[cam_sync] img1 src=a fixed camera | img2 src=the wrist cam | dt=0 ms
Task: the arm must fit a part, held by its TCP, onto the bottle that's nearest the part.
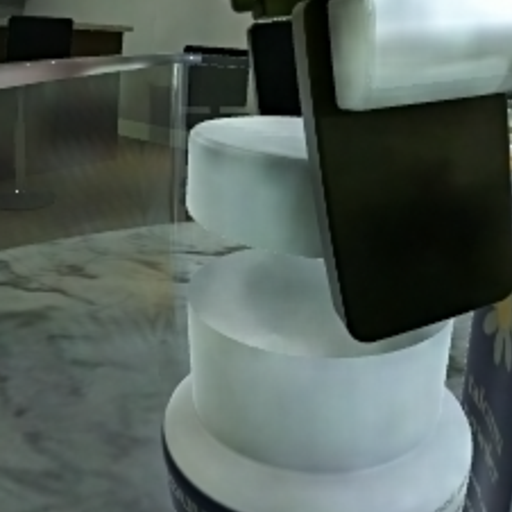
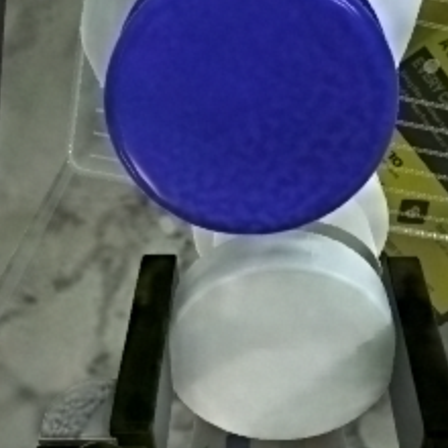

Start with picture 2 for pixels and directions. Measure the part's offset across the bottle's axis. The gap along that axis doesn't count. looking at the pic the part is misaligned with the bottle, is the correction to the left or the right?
to the right
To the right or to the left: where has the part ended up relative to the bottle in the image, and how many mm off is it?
To the left, 4.3 mm
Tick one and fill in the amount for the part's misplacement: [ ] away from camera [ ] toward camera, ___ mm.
Toward camera, 3.6 mm
